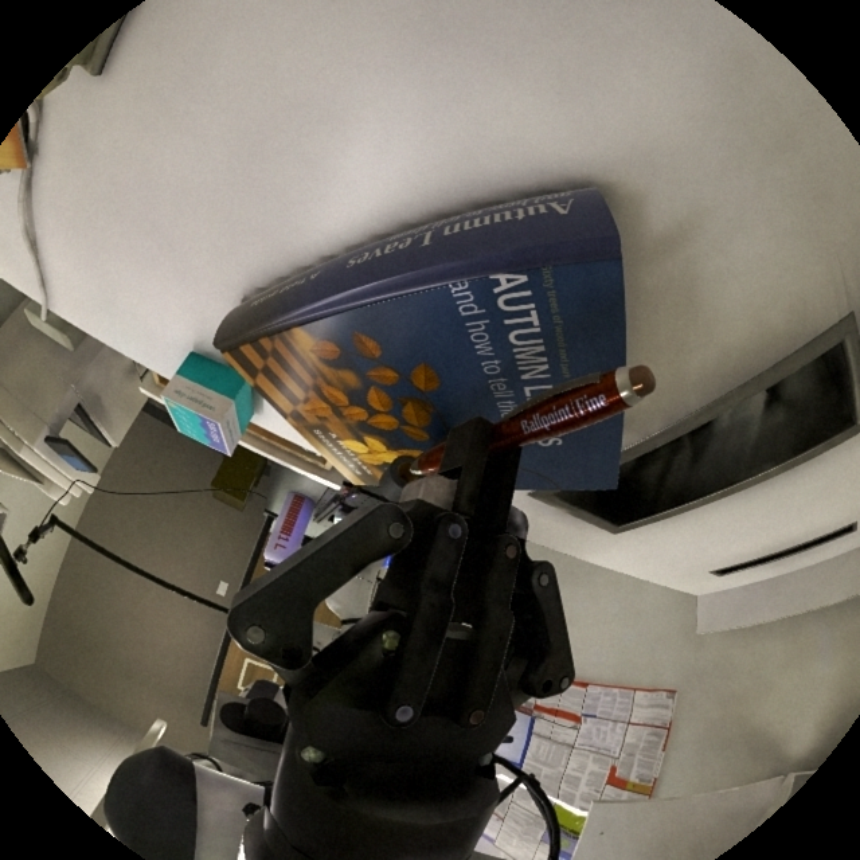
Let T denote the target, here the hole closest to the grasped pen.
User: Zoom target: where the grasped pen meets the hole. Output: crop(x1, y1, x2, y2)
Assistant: crop(330, 370, 470, 510)
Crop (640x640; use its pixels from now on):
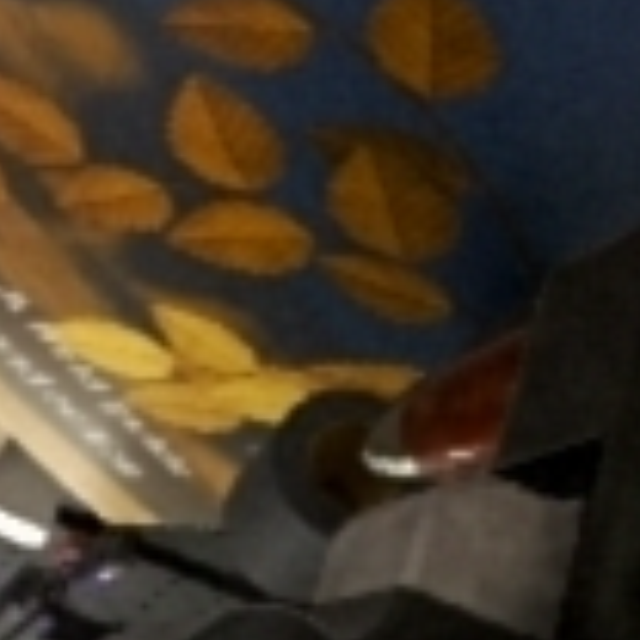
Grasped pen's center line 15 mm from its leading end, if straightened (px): (423, 406)
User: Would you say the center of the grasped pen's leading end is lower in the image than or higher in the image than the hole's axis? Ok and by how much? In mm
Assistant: Lower, 2.4 mm
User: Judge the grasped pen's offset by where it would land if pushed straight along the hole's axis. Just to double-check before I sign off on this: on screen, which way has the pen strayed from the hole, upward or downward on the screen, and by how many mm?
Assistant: Downward, 2.4 mm
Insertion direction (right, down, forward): [-0.38, 0.44, 0.81]
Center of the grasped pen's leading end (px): (377, 453)
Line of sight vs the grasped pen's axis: 28°
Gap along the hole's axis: 10.5 mm
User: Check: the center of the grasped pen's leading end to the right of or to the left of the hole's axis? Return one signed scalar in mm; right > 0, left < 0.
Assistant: -1.0
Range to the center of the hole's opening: 20.2 cm
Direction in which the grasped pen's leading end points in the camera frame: [-0.48, 0.26, 0.84]
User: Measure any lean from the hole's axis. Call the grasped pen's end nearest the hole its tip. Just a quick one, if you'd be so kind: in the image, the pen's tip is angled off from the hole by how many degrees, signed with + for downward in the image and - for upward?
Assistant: -10°
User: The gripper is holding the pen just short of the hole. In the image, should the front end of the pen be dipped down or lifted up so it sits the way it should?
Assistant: down
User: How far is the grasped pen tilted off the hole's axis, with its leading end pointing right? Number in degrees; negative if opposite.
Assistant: -7
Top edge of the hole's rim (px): (358, 422)
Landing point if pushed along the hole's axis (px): (348, 483)
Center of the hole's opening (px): (357, 465)
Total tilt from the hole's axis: 12°
